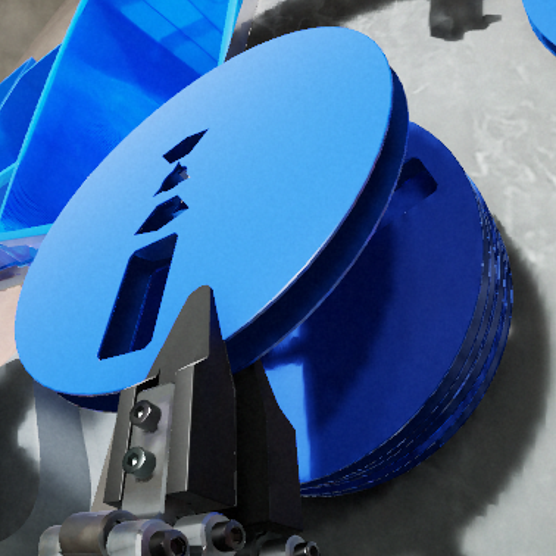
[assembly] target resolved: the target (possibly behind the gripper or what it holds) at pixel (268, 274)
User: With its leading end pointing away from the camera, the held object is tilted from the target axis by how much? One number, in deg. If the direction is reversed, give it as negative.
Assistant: -7
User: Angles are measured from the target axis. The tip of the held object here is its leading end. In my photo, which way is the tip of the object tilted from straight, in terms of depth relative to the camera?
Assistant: Toward the camera
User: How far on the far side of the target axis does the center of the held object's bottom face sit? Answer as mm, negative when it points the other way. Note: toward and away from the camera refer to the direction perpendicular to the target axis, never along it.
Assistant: +13.2
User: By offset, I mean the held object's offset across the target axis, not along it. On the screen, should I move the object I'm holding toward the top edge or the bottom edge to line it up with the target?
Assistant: bottom
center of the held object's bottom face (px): [193, 198]
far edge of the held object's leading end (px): [136, 155]
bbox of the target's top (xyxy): [119, 109, 483, 489]
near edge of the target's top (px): [432, 395]
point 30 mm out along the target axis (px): [224, 240]
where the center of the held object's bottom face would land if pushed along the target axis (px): [259, 252]
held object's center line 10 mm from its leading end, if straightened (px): [176, 184]
